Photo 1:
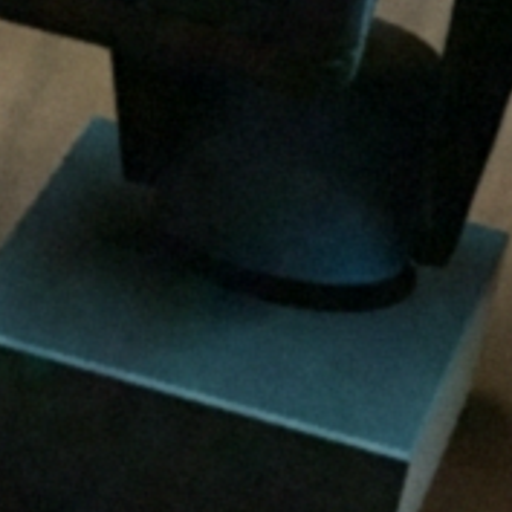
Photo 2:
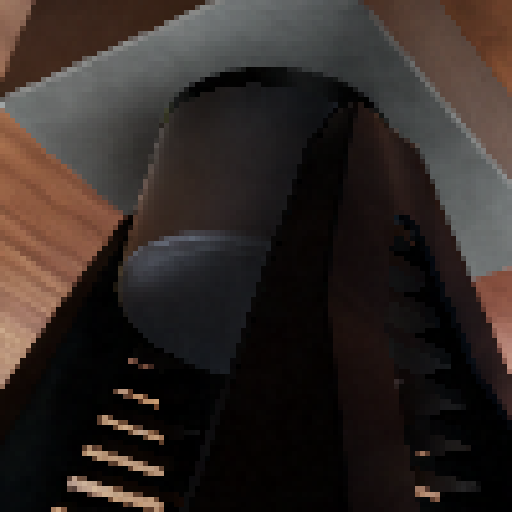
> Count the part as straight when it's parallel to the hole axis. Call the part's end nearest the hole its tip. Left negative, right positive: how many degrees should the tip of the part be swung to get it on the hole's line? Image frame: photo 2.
-4°

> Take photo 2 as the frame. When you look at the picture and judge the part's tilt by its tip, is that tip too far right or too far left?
The tip is too far right.

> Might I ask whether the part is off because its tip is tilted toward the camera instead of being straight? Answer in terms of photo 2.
No

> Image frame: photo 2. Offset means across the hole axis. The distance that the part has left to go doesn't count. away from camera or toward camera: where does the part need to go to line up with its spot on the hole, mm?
toward camera, 2 mm
